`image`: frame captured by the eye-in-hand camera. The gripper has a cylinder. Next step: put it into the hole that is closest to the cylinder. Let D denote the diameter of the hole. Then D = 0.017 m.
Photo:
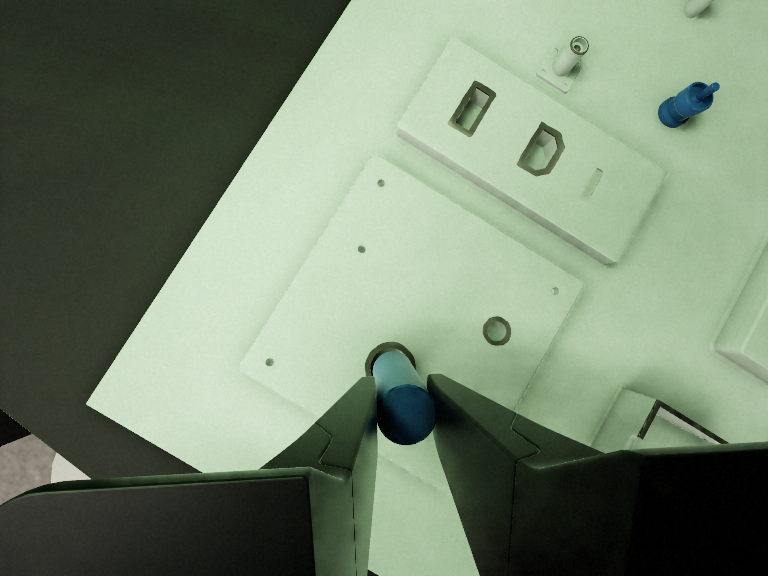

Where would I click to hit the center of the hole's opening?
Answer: (390, 368)

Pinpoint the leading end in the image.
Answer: (392, 370)

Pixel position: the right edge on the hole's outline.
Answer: (410, 368)

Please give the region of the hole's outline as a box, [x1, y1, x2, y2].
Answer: [370, 348, 410, 388]

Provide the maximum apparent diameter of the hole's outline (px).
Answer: 41 px

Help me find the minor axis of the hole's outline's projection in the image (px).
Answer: 40 px

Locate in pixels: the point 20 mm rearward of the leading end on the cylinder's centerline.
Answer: (397, 384)

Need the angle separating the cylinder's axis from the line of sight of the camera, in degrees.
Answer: 14 deg

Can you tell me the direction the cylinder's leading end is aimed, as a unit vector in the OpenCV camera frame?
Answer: [-0.05, 0.01, 1.00]

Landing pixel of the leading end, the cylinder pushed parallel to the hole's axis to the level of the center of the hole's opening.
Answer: (391, 367)

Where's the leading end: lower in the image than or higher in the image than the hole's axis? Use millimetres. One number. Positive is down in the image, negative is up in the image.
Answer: -0.5

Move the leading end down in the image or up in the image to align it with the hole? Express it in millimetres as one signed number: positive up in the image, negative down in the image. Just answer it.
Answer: -0.5

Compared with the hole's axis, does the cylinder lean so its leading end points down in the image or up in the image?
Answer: Up
